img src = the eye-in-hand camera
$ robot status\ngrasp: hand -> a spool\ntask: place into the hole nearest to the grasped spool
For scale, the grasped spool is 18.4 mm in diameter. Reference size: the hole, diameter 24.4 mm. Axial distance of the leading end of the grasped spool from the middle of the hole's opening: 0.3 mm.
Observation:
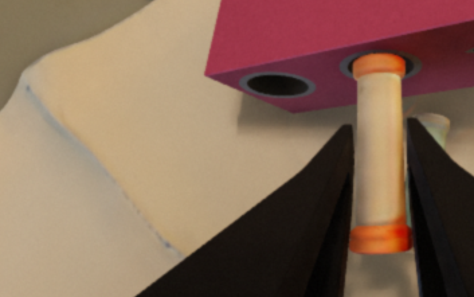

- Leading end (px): (378, 61)
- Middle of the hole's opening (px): (380, 67)
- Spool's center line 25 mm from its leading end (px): (379, 133)
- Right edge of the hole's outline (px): (414, 67)
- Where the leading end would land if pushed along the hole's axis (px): (378, 60)

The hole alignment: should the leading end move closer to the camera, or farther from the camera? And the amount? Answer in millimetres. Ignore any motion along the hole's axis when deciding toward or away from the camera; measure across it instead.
6 mm farther

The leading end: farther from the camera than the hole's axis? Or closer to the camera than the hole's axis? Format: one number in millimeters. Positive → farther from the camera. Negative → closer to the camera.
-6
